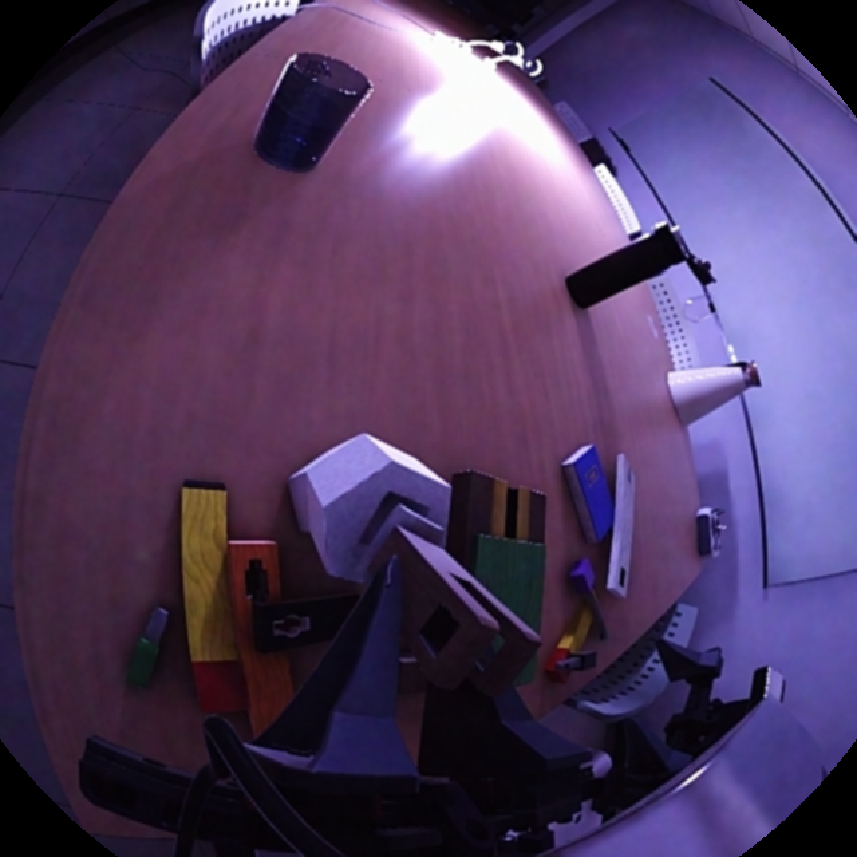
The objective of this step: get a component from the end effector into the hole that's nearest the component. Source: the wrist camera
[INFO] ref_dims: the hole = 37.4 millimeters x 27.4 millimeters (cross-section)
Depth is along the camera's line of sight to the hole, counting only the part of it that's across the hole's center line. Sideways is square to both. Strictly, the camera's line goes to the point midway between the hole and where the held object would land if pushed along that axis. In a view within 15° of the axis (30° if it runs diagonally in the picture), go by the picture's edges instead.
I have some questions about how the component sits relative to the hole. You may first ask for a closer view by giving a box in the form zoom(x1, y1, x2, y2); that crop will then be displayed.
zoom(270, 460, 560, 750)
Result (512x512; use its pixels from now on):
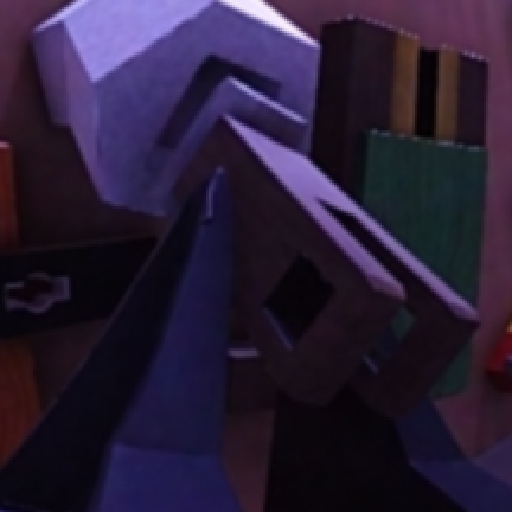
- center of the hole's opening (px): [213, 126]
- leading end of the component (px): [226, 157]
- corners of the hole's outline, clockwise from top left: [207, 52], [285, 84], [219, 190], [139, 169]
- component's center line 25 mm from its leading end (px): [262, 203]
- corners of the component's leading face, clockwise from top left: [224, 73], [305, 119], [229, 232], [145, 194]
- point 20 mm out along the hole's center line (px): [245, 167]
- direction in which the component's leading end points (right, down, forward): [-0.37, -0.10, 0.92]
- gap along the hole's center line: 0.0165 m
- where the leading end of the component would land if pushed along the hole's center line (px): [201, 124]
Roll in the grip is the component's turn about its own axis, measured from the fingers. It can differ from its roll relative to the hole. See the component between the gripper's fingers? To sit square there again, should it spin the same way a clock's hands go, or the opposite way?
It should spin the opposite way to a clock's hands, by 6°.
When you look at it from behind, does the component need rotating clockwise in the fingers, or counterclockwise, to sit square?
counterclockwise
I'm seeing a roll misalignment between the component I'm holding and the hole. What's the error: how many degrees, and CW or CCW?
6° CW
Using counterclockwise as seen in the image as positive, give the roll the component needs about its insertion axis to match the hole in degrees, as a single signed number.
6
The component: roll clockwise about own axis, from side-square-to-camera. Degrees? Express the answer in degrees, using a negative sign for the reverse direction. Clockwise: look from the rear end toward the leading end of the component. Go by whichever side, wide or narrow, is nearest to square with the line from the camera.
-23
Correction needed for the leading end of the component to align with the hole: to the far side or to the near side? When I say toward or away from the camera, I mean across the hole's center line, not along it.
far side
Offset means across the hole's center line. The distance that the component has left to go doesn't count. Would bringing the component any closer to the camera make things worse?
Yes
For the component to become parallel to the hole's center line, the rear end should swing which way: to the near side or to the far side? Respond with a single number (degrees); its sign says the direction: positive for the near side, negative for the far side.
-13
